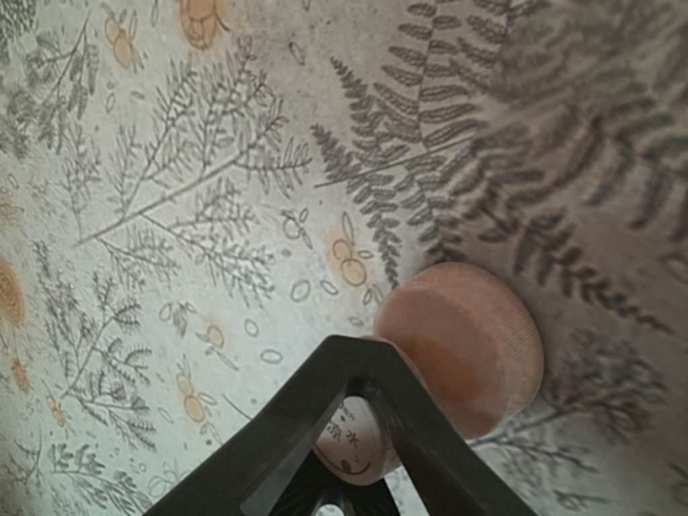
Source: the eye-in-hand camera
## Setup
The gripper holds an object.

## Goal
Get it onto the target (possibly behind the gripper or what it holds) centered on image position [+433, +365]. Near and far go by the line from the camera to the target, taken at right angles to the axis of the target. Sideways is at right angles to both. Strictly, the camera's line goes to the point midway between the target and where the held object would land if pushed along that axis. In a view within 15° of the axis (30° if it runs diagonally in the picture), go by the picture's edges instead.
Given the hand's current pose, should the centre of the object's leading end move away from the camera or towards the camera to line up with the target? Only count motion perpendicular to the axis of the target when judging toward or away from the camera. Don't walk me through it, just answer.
Towards

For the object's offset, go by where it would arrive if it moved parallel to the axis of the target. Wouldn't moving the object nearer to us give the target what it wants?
Yes

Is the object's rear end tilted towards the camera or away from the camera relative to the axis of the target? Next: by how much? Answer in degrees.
Away, 2.4 deg

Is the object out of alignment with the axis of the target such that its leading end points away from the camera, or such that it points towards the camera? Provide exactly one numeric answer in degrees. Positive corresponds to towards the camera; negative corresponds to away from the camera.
2.4

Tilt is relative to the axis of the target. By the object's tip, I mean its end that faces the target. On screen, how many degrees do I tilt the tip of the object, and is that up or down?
3.3°, up

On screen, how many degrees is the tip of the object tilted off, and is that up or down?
3.3°, down
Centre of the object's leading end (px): [386, 396]
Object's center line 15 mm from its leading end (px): [336, 424]
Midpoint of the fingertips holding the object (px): [348, 394]
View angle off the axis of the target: 46.8 deg
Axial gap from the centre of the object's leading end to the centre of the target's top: 11 mm
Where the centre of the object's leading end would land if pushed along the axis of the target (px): [416, 375]
